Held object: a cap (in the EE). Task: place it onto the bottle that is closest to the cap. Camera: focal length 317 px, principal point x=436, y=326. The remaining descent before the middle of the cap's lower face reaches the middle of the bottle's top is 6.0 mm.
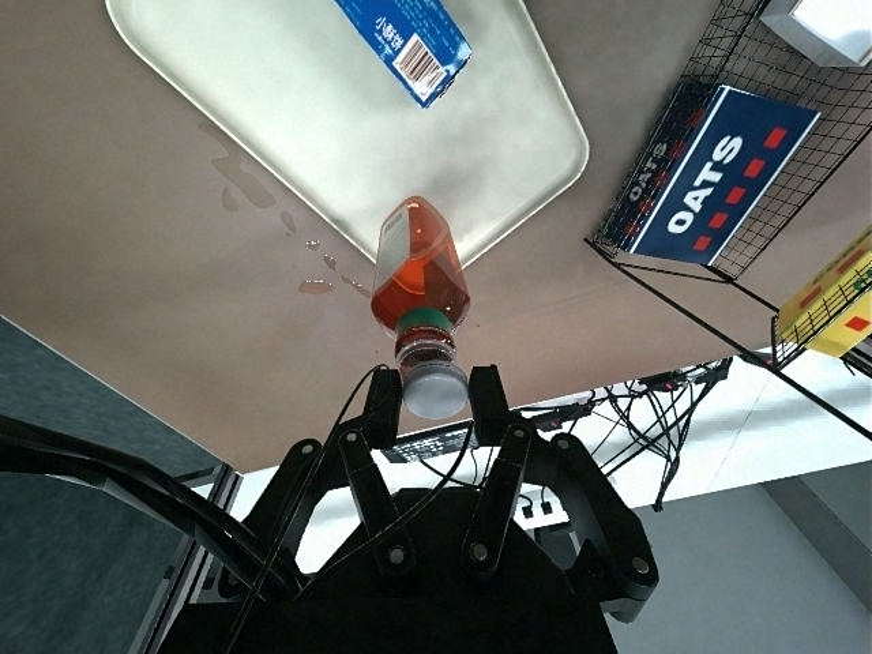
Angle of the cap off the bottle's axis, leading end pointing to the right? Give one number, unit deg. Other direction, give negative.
4
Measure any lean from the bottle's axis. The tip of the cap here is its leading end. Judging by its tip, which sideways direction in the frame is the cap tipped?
Right
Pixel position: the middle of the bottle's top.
x=427, y=379
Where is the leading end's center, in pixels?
x=435, y=384
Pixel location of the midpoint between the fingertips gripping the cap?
x=435, y=375
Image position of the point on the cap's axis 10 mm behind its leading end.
x=435, y=396
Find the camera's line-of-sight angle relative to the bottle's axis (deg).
49
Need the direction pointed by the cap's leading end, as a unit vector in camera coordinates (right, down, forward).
[-0.01, -0.58, 0.81]
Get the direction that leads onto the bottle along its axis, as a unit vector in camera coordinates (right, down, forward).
[-0.08, -0.63, 0.77]
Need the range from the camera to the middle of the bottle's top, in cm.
20.4 cm
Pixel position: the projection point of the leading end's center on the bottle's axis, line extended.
x=428, y=387
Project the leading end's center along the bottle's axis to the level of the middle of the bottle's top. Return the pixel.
x=434, y=377
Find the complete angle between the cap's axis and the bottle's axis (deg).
6
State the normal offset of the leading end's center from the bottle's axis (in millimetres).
5.0
